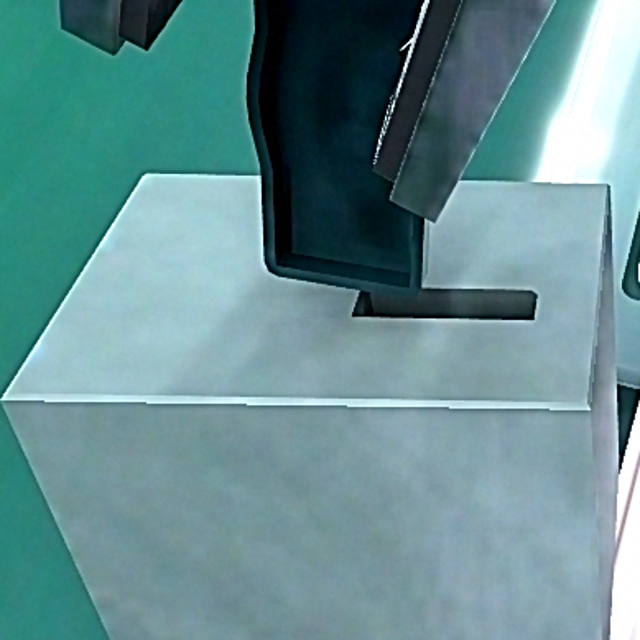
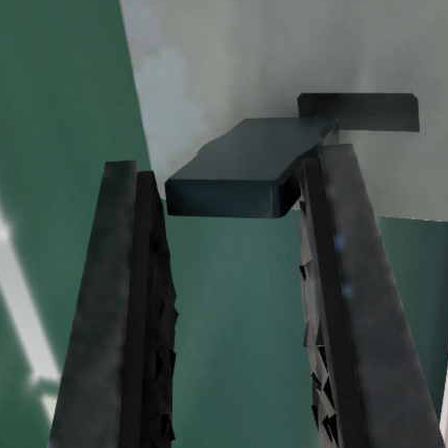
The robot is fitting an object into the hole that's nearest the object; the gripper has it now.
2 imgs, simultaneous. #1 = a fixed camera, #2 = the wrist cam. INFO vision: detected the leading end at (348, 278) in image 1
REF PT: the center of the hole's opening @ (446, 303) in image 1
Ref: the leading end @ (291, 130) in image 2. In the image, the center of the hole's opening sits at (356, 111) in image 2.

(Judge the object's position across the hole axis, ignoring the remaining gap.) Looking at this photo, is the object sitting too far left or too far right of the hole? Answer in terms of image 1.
It's sitting too far left.
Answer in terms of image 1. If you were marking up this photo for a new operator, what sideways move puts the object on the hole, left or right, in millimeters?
Right, 9.3 mm
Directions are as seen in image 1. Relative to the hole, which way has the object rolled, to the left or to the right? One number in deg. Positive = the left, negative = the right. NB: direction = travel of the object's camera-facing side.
1
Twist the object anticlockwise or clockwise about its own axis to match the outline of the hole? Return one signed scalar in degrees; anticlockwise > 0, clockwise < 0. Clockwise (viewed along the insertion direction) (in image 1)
1
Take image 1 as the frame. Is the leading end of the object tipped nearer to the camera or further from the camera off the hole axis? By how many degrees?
nearer, 4°
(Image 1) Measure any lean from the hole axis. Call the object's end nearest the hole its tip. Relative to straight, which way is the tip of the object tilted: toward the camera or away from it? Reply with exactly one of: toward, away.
toward
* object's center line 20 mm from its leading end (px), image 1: (349, 69)
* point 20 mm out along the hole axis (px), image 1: (419, 110)
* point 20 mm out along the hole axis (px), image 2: (303, 163)
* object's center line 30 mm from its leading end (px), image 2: (227, 191)
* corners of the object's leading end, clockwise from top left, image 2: (242, 117), (340, 115), (341, 145), (244, 145)
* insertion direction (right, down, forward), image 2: [0.52, -0.44, 0.73]
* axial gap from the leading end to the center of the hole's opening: 3.8 mm
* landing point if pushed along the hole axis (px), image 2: (300, 122)
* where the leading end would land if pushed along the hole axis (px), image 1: (354, 311)
